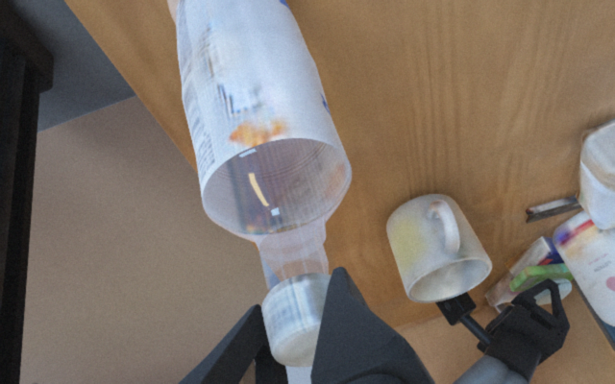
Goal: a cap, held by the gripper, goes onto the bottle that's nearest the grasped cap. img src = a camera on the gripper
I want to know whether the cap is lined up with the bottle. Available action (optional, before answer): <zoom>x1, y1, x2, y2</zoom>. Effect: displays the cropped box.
<zoom>220, 230, 370, 380</zoom>
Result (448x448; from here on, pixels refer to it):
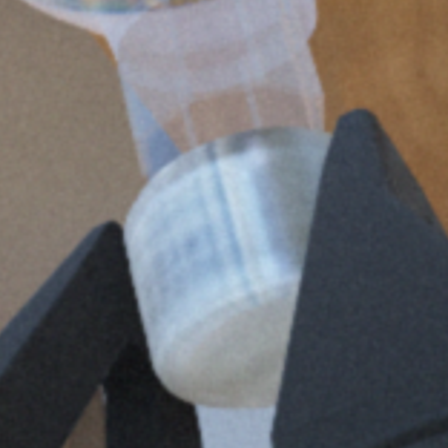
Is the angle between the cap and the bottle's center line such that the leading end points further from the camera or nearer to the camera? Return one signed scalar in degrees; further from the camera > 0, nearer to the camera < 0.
7
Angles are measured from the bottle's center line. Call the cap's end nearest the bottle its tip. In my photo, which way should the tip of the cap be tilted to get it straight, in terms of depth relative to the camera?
Toward the camera
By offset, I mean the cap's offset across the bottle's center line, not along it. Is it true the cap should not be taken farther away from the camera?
No
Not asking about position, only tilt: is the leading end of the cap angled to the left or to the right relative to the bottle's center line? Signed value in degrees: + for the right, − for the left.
0
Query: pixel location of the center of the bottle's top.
x=231, y=135
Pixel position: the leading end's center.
x=248, y=195
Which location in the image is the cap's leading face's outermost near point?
x=231, y=129
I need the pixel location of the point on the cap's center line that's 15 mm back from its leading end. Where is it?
x=279, y=312
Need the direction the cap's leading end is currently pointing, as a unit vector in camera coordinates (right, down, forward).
[-0.23, -0.70, 0.67]
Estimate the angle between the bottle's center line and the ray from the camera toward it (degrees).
63 degrees
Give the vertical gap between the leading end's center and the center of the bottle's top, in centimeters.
0.9 cm
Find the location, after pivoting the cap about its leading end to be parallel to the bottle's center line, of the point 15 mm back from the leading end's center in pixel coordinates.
x=281, y=318
